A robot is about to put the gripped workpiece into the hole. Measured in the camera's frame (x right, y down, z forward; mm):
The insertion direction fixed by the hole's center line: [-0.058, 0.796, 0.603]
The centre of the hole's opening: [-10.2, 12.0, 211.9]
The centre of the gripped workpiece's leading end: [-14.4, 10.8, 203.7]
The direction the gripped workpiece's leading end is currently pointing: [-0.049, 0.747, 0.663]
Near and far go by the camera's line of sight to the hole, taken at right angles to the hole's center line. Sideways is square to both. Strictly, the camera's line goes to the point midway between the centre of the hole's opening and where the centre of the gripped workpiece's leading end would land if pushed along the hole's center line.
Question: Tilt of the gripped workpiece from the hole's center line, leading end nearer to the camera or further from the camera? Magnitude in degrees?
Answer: 4° further
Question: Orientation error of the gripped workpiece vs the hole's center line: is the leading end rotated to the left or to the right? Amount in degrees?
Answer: 1° right
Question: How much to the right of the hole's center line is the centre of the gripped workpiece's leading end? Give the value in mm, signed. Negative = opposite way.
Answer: -4.7
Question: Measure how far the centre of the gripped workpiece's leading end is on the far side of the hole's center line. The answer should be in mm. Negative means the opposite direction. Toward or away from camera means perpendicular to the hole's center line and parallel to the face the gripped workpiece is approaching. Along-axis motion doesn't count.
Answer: -5.7
